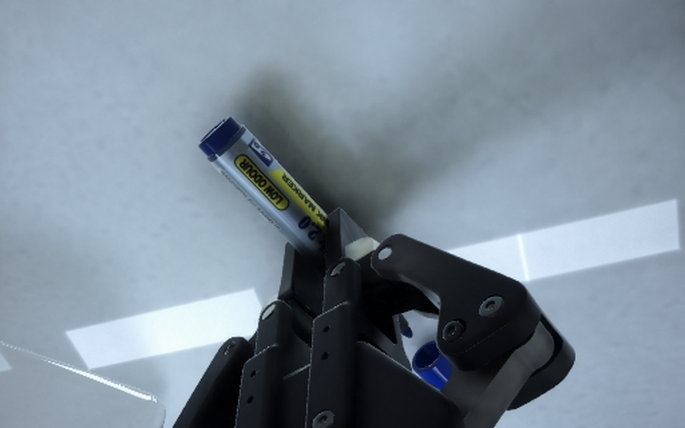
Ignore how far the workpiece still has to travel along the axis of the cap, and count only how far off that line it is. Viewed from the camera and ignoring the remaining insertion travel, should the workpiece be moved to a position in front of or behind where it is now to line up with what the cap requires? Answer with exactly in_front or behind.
in_front

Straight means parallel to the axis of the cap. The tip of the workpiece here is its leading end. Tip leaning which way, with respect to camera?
Away from the camera.
